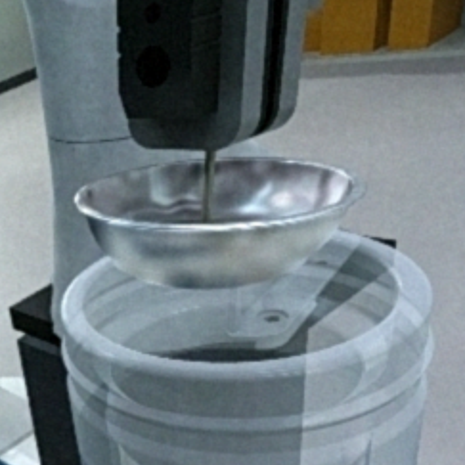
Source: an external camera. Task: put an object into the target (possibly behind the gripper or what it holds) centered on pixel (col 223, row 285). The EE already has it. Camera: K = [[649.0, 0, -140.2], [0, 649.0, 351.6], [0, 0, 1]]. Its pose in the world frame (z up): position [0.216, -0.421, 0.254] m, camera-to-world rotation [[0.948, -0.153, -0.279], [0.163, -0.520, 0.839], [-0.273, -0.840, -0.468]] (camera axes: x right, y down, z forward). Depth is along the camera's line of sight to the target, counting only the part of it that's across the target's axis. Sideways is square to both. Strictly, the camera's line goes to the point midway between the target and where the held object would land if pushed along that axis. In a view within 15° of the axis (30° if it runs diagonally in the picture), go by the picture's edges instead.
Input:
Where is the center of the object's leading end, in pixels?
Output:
(202, 262)
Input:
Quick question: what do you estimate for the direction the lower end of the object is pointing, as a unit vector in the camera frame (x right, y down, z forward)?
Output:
[0.16, 0.88, 0.44]
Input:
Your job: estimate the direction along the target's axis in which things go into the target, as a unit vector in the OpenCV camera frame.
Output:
[0.27, 0.84, 0.47]
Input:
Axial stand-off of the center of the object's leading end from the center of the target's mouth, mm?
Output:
4.8 mm
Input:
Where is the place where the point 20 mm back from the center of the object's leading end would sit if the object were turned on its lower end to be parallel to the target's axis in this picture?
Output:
(199, 162)
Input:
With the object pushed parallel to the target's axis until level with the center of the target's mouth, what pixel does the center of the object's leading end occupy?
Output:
(203, 284)
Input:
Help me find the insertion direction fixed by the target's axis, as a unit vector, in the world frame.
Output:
[0.00, 0.00, -1.00]
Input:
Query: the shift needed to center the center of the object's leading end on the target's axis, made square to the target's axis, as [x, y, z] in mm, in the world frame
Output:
[3.1, -2.1, 0.0]
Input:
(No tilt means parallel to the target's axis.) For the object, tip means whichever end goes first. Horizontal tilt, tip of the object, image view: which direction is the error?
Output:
Left
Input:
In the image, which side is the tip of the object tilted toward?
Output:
Left
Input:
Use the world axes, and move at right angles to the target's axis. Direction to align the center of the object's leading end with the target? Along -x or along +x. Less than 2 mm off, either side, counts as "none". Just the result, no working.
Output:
+x
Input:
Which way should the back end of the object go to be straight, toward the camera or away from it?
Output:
Toward the camera, by 5.2°.
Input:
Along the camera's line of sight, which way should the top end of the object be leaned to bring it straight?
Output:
Toward the camera
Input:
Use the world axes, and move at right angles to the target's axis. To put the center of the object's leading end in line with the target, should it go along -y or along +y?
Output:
-y
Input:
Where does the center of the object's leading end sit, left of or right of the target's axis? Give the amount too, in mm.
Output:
left, 3.5 mm
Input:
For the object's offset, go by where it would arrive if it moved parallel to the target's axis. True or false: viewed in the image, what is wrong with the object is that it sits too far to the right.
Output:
False
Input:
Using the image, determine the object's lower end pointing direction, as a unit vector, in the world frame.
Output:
[-0.10, -0.07, -0.99]
